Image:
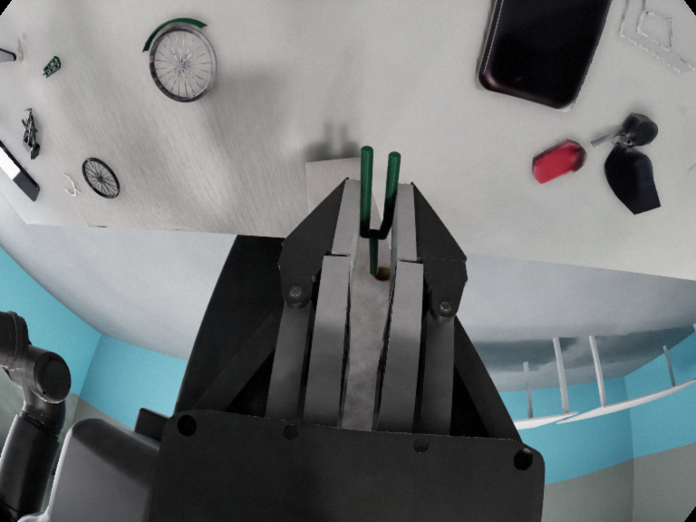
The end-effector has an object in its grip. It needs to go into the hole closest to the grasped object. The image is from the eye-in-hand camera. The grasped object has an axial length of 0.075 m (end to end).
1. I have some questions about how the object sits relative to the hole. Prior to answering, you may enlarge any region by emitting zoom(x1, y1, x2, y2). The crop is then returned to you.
zoom(340, 210, 440, 310)
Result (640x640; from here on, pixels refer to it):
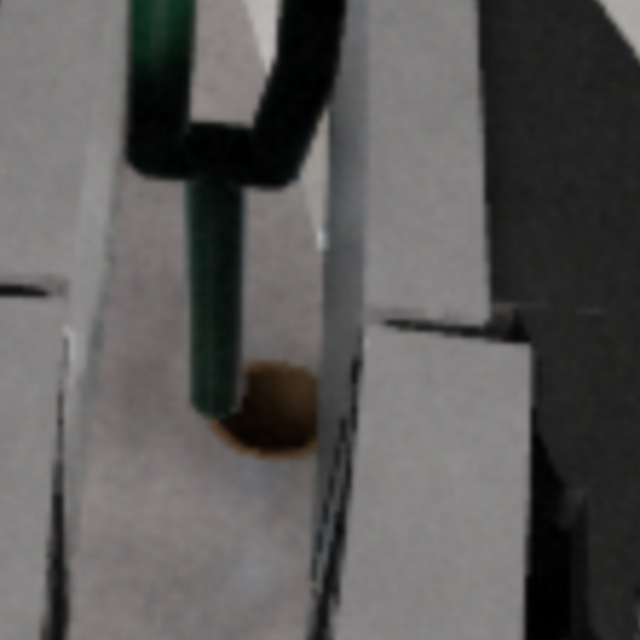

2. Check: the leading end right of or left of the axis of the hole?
left

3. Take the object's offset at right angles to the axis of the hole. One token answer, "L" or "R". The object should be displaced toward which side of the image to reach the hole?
R

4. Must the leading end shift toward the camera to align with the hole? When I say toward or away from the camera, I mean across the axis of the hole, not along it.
no
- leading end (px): (214, 402)
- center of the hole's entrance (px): (271, 409)
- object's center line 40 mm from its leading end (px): (239, 58)
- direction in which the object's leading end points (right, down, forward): [0.03, 0.61, 0.80]
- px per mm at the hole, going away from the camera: 9.6
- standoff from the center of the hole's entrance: 4.2 mm
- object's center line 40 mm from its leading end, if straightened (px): (245, 59)
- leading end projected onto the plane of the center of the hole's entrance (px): (212, 430)
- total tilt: 1°
